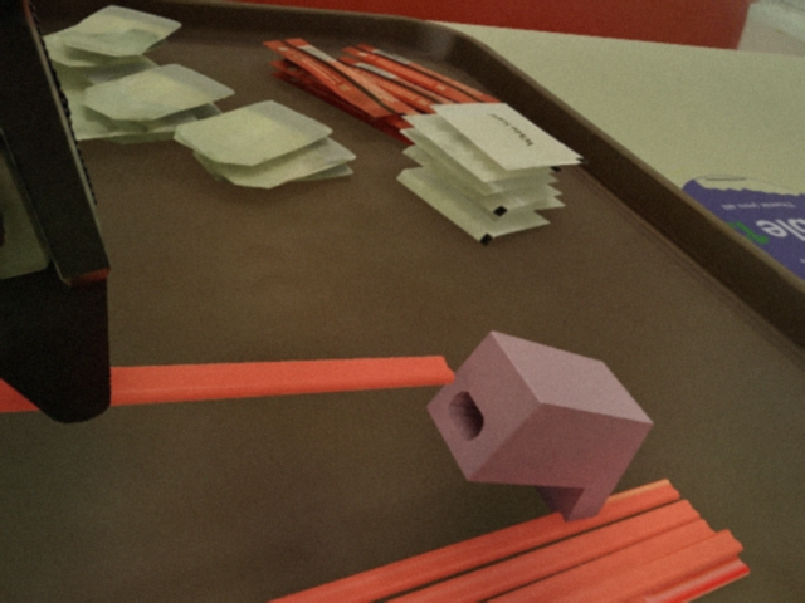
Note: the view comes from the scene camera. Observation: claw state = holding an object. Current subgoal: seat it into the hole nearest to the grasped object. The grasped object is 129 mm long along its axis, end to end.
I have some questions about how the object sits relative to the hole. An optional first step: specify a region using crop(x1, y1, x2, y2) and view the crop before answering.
crop(330, 230, 570, 470)
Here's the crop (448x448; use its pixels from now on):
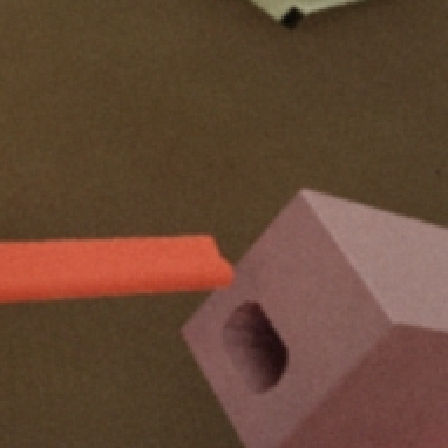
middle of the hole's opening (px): (254, 347)
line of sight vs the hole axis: 42°
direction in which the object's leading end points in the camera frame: [0.83, 0.02, 0.56]
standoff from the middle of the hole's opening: 9.8 mm
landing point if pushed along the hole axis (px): (277, 274)
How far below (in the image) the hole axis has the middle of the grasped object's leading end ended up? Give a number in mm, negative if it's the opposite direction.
-8.4
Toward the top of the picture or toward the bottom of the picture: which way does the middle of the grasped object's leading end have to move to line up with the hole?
down
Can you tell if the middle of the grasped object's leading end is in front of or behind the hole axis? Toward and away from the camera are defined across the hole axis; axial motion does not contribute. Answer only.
in front
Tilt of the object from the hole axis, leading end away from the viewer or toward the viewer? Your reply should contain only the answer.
toward
